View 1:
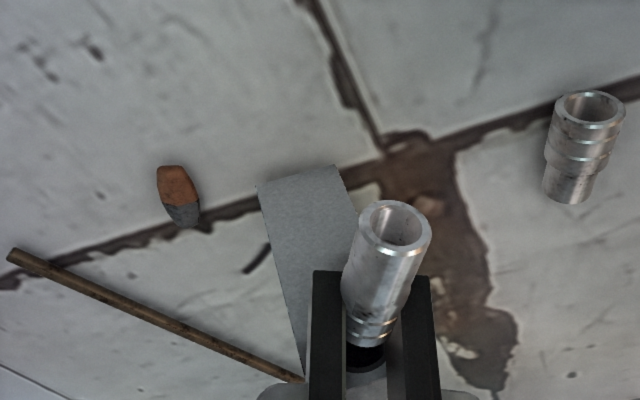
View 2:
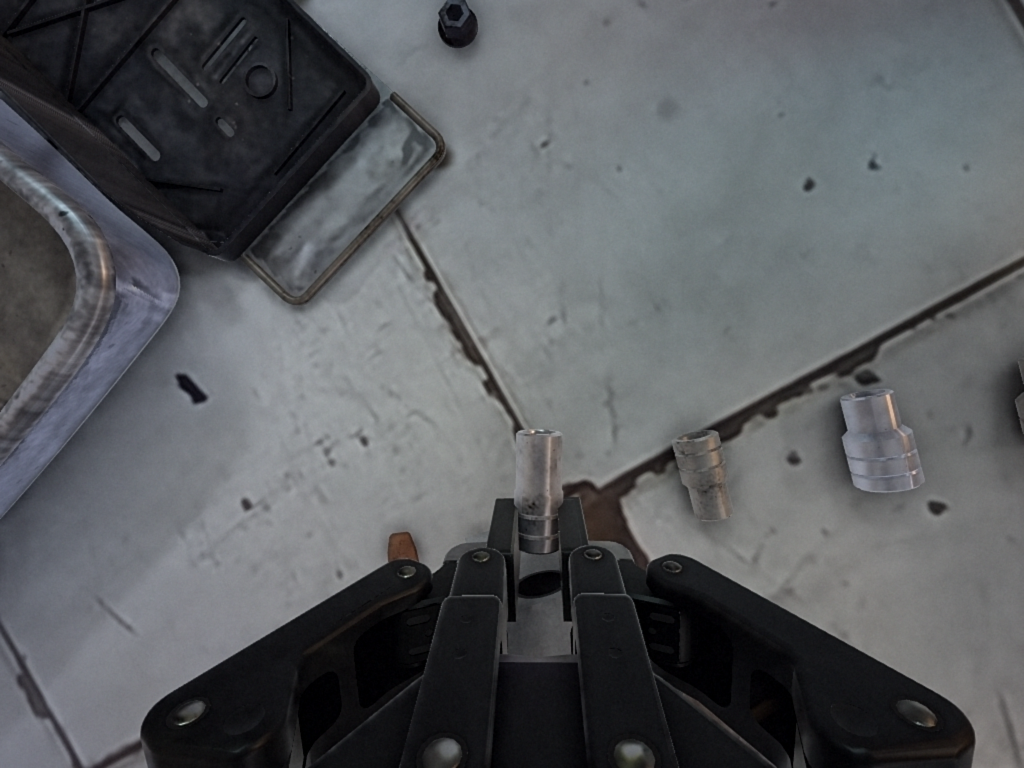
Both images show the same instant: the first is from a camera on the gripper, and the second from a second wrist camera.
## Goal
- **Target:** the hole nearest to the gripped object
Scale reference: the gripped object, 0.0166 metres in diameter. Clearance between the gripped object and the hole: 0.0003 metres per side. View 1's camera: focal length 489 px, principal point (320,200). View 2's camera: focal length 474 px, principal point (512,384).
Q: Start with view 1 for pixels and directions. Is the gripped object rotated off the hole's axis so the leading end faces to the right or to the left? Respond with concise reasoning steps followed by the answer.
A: Leading end at (362,319)
30 mm back along its center line: (386,251)
If it were straight, that would be at (355,250)
The difference has a component of 30.9 px to the right
At about 4.51 px/mm, that's 30.9 / 4.51 = 6.9 mm
Its rear end leans asin(6.9 / 30) = 13° that way, so its leading end points to the left
Final answer: Left

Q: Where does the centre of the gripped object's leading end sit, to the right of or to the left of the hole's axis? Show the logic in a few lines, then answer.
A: Leading end at (362,319), hole at (357,339)
Gap along the axis ≈ 13.4 mm
Pushed straight in, it lands at (365,343)
Its miss has a component of 6.8 px to the right
Scale that way ≈ 3.48 px/mm
Offset = 6.8 / 3.48 = 2.0 mm
Final answer: Right
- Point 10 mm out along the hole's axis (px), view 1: (355,321)
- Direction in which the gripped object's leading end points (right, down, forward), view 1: [-0.11, 0.68, 0.72]
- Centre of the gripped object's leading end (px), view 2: (538,546)
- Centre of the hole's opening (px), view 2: (540,583)
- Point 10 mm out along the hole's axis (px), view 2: (534,555)
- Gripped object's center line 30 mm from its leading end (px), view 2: (539,458)
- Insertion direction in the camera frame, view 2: [0.22, 0.98, 0.01]
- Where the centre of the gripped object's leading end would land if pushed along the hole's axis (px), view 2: (546,584)
